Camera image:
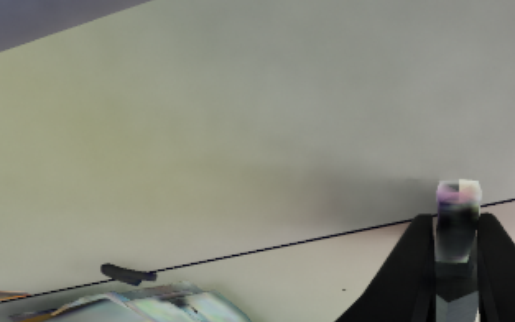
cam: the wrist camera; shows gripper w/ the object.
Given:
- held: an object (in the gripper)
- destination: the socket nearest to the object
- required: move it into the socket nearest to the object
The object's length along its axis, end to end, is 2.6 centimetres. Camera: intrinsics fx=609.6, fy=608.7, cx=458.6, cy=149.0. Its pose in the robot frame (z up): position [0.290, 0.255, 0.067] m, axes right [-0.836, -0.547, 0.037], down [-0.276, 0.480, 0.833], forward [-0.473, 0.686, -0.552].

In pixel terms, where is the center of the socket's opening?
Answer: (452, 267)
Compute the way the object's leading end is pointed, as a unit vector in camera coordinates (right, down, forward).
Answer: [-0.06, 0.54, 0.84]
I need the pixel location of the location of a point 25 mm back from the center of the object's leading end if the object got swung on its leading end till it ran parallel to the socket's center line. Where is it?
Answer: (458, 191)
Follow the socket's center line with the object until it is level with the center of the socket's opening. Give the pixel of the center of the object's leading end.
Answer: (451, 255)
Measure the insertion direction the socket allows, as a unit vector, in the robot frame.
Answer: [-0.50, 0.87, 0.00]
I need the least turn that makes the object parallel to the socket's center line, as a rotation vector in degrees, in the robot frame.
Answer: [1, 1, 0]
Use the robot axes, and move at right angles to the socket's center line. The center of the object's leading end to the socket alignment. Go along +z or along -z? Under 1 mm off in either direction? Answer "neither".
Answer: +z
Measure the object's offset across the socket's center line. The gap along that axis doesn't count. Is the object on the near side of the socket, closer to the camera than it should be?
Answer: No
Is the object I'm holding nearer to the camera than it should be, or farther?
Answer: It's farther than it should be.
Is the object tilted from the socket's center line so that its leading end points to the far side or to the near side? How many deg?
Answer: Far side, 1°
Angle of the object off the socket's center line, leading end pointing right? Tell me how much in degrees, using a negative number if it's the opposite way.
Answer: 0
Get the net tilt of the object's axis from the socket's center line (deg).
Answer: 1°
